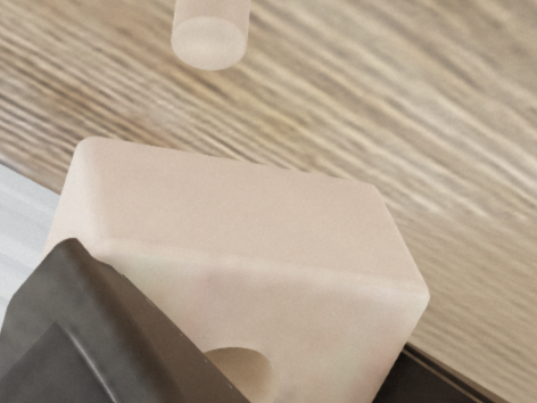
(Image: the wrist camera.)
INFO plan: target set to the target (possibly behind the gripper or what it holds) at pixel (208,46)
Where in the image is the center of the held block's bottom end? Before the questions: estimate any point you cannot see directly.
[189, 276]

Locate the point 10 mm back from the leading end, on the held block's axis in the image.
[208, 348]

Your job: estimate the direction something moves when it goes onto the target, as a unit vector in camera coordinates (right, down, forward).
[0.10, -0.79, 0.61]

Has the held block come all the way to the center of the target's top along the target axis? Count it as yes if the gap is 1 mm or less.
no

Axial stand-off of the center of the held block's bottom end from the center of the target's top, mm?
30.5 mm

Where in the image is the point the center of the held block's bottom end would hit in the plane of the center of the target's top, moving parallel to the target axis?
[213, 50]

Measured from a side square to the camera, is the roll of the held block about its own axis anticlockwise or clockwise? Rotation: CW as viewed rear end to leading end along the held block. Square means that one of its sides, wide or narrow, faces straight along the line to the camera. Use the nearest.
clockwise

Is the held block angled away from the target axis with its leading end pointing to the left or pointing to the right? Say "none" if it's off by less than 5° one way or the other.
left

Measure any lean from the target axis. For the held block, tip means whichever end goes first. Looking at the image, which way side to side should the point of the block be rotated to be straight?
Right

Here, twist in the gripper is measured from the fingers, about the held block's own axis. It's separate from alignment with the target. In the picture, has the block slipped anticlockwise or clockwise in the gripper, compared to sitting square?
anticlockwise

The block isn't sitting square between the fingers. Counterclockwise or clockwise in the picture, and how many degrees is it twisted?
Counterclockwise, 10°

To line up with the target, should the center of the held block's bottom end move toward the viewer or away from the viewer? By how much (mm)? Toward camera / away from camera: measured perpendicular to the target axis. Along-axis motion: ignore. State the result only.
0.6 mm toward

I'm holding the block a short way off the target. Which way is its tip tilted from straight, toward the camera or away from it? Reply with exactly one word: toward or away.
away
